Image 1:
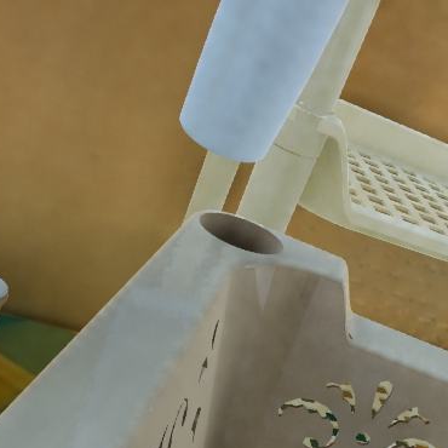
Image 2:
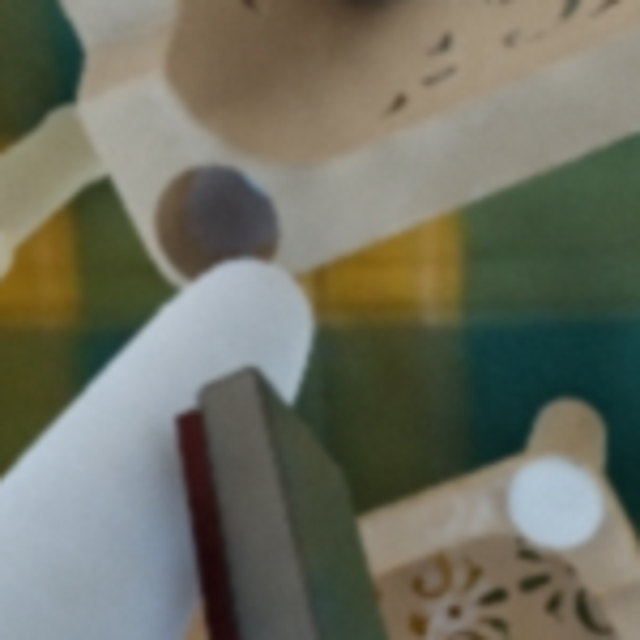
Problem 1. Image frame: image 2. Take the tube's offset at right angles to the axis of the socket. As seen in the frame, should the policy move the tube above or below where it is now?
Above

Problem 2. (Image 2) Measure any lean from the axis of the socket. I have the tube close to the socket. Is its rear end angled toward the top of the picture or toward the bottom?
Top

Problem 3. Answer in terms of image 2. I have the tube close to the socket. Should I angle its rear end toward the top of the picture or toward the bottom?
Bottom

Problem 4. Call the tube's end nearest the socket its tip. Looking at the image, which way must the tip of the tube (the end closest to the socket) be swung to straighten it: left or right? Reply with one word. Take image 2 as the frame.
right

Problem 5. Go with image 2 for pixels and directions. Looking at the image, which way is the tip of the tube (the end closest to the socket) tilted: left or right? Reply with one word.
left

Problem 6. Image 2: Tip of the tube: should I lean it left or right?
Right.

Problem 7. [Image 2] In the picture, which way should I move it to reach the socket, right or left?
left

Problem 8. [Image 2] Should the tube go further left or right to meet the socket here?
left

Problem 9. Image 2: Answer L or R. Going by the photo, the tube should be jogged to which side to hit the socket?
L
